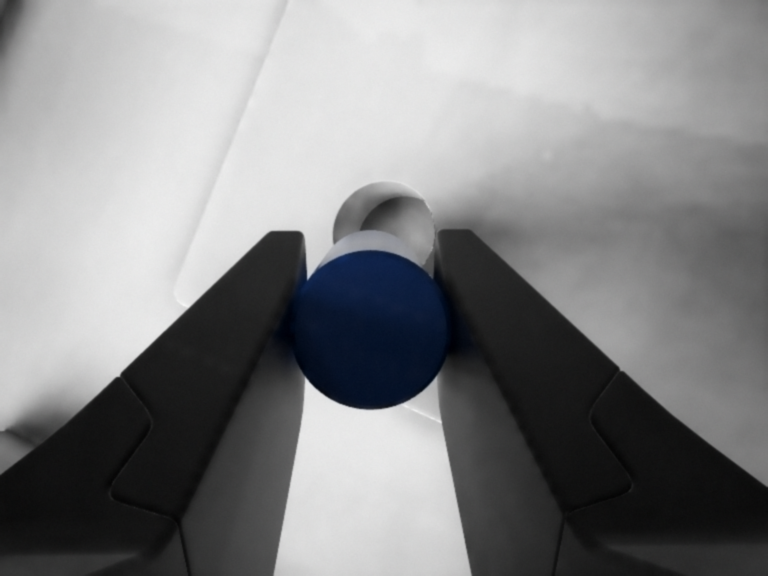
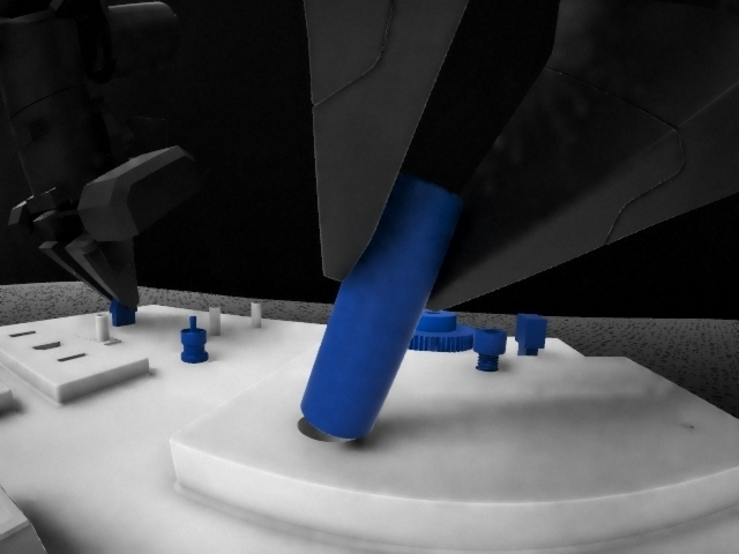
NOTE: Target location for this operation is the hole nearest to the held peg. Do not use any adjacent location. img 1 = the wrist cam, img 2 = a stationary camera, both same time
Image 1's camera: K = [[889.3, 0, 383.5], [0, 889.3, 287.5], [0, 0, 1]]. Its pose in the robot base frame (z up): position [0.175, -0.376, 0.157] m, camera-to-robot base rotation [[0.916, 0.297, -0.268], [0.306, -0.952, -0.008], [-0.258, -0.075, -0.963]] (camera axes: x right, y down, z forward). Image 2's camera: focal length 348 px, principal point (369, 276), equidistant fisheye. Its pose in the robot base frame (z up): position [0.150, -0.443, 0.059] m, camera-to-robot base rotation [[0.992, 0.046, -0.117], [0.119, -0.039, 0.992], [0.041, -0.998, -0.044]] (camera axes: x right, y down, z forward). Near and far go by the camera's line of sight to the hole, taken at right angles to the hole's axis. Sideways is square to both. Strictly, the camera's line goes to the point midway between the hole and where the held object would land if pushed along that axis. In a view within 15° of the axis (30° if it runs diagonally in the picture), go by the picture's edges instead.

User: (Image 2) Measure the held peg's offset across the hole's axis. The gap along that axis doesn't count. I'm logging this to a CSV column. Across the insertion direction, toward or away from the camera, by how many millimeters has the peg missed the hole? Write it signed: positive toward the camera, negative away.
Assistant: 8.4
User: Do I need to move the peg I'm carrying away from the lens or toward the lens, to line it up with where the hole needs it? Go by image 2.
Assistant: I need to move it away from the lens.
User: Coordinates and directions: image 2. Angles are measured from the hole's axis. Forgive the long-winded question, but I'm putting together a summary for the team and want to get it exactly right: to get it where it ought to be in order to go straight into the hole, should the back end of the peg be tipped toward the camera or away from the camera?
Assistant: Away
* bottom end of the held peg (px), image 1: (370, 282)
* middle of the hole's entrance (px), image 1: (382, 233)
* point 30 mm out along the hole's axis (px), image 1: (322, 202)
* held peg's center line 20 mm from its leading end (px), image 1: (370, 297)
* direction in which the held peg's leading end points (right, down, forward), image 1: [-0.02, -0.11, 0.99]
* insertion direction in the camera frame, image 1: [0.26, 0.07, 0.96]
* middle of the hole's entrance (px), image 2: (333, 424)
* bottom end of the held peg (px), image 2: (336, 415)
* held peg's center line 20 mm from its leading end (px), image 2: (368, 333)
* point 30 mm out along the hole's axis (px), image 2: (335, 300)
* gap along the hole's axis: 6.4 mm
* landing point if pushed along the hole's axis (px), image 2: (336, 441)
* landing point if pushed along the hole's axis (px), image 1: (381, 285)
